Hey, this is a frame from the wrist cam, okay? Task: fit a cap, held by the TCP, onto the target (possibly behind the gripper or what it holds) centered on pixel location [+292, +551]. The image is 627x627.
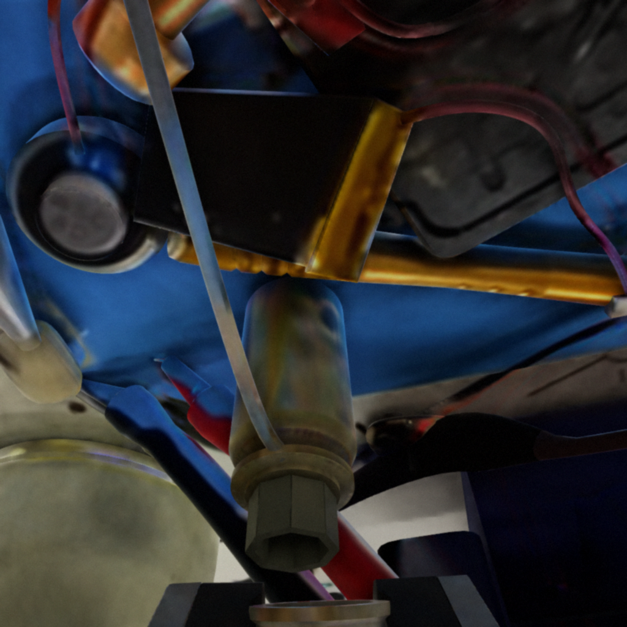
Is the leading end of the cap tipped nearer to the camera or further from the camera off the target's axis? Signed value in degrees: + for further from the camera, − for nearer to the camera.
-24
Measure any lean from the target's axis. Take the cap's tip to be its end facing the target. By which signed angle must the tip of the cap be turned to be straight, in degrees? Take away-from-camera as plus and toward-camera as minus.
+24°
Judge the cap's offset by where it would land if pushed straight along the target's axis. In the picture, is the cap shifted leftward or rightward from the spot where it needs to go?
It's shifted rightward.
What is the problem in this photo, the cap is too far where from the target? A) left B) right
B
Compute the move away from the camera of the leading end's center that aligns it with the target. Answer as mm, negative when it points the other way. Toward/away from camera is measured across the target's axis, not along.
-2.6
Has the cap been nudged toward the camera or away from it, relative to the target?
Away from it
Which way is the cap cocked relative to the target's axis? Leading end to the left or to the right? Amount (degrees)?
left, 1 deg
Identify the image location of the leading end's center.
[319, 603]
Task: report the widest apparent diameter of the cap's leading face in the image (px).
140 px
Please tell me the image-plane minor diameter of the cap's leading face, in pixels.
7 px
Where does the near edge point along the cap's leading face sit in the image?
[321, 607]
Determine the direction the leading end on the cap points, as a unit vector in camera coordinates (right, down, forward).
[-0.03, -0.89, 0.45]
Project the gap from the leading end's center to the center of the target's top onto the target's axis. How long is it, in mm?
6.2 mm
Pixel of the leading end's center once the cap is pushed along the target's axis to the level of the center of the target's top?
[318, 559]
